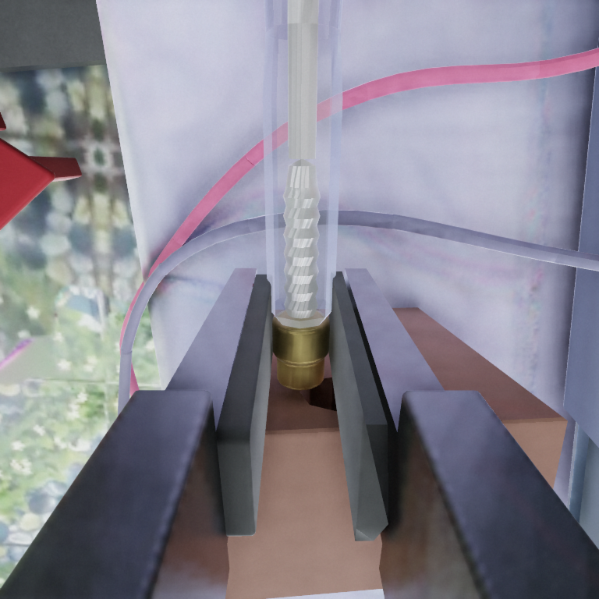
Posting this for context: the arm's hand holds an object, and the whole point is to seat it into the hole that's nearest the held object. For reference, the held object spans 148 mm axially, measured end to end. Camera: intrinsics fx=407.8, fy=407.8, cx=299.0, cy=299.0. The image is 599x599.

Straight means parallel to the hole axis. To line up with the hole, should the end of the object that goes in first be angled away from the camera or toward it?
toward
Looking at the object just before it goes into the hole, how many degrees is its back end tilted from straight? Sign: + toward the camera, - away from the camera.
+6°
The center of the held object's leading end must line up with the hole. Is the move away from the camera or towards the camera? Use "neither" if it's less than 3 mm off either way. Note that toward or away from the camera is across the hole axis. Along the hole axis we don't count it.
neither
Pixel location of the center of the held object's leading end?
[300, 380]
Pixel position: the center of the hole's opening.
[334, 392]
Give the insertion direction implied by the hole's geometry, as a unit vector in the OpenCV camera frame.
[-0.01, 0.96, 0.27]
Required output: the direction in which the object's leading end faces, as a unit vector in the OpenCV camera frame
[0.00, 0.93, 0.36]
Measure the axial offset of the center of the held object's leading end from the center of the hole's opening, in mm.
2.3 mm
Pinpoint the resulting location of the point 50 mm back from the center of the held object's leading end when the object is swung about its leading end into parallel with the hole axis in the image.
[304, 101]
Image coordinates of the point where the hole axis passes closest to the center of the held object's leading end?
[334, 382]
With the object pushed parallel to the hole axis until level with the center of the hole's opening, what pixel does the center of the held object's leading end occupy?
[300, 391]
